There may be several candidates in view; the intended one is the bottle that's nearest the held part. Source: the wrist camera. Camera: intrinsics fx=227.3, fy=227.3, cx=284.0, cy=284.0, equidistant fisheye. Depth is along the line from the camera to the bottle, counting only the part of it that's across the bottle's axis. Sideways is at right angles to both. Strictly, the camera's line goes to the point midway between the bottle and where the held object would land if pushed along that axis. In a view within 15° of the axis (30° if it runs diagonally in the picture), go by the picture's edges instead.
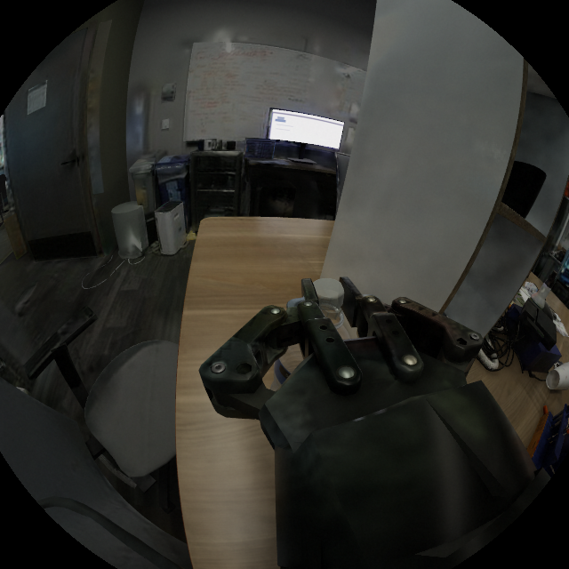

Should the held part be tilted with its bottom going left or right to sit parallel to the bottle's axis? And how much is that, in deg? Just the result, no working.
left, 10°

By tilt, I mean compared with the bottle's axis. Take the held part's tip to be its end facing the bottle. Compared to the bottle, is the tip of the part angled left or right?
Right.

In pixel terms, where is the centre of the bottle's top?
[330, 304]

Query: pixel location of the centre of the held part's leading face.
[326, 299]

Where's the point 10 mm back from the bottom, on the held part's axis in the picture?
[327, 288]

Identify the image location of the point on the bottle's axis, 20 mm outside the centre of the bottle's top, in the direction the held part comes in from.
[337, 283]

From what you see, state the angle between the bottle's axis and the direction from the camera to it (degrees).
51°

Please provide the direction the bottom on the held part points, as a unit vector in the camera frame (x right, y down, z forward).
[0.04, 0.82, 0.57]

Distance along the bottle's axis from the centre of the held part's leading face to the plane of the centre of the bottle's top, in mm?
4 mm

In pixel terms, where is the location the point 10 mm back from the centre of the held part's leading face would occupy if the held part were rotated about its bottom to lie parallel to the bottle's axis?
[330, 288]

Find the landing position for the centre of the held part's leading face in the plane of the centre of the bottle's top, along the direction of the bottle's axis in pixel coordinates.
[325, 303]

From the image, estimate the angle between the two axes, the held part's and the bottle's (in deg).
10°
